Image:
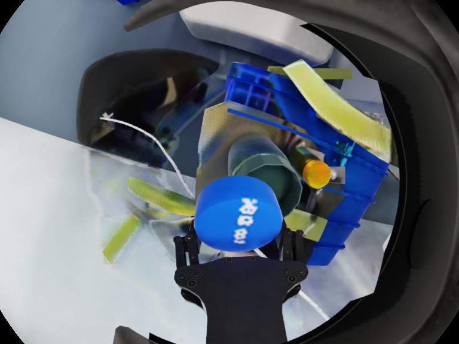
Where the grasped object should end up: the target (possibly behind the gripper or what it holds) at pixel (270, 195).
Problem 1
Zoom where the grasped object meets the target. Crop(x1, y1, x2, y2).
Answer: crop(130, 40, 350, 260)
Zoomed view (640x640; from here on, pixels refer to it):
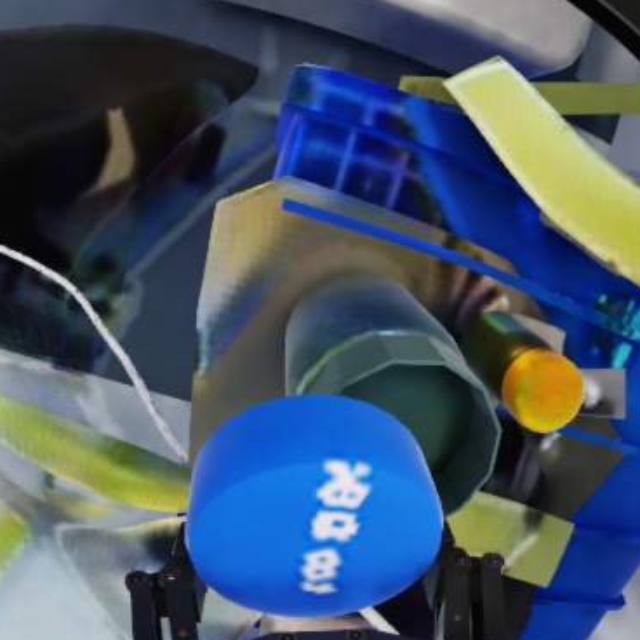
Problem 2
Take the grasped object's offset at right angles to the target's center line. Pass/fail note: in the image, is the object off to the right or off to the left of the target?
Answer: Off to the left
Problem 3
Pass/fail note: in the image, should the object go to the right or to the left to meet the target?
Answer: To the right
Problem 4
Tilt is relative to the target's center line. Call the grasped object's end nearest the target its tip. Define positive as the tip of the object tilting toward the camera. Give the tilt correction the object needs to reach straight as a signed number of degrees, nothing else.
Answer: -11
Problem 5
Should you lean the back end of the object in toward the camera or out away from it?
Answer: toward
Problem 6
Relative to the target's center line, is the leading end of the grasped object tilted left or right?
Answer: Right
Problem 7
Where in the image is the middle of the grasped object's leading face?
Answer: (309, 488)
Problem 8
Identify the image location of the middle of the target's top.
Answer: (406, 453)
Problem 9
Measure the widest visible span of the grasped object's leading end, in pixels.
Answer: 231
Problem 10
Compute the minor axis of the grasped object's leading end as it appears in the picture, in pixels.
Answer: 164
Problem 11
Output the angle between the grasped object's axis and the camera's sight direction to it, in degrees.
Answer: 45
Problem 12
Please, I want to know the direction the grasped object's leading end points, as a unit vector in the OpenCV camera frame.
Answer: [-0.03, -0.56, 0.83]
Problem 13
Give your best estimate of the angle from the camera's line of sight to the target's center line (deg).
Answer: 33
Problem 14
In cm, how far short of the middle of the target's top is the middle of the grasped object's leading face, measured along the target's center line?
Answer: 0.9 cm
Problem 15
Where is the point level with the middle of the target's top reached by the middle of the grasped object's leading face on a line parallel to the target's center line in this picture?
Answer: (308, 472)
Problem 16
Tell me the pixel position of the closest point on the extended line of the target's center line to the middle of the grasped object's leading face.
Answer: (412, 467)
